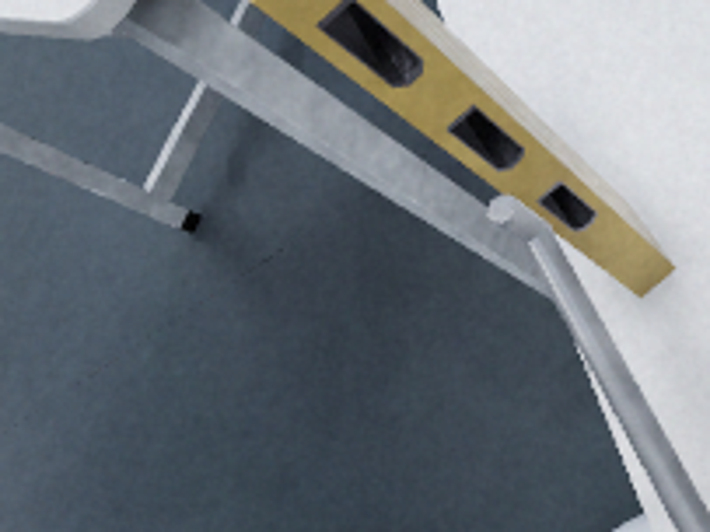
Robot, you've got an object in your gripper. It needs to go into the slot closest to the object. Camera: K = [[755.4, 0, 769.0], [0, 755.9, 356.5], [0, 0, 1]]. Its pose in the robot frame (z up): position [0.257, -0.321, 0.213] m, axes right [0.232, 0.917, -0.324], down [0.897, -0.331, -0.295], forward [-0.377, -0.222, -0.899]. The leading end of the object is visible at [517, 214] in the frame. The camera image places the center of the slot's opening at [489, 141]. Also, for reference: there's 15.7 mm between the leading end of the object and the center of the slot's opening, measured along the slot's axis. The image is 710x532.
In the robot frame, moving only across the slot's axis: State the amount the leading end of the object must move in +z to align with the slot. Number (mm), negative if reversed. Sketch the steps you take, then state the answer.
Move right ≈ 3.6 mm, along [-0.35, 0.90, -0.26]
Move away from the camera ≈ -8.7 mm, along [0.09, -0.24, -0.97]
z: 3.6 × -0.26 + -8.7 × -0.97 = 7.5 mm
Answer: 7.5

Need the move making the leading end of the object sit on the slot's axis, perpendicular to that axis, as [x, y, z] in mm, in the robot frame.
[-2.1, 5.3, 7.5]

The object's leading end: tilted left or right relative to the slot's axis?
Right

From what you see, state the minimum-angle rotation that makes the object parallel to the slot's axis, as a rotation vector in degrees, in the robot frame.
[1, -2, 4]

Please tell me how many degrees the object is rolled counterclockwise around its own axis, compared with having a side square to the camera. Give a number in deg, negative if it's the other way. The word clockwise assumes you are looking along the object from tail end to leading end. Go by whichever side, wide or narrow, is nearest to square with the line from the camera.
18

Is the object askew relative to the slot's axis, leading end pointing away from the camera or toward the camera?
Toward

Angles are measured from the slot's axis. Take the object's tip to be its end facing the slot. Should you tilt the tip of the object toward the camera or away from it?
away

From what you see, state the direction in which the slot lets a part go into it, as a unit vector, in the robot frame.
[-0.93, -0.36, 0.00]

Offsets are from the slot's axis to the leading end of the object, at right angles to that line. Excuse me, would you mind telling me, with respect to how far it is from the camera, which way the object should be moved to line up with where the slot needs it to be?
Nearer the camera

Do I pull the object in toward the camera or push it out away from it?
Pull it in toward the camera, 8.7 mm.

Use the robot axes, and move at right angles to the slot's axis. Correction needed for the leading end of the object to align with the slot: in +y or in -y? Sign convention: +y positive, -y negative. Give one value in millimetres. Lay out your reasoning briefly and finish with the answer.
Move right ≈ 3.6 mm, along [-0.35, 0.90, -0.26]
Move away from the camera ≈ -8.7 mm, along [0.09, -0.24, -0.97]
y: 3.6 × 0.9 + -8.7 × -0.24 = 5.3 mm
Answer: 5.3
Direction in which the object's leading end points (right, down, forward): [-0.51, -0.77, 0.39]
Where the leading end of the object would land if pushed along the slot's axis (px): [492, 173]
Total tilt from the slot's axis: 5°
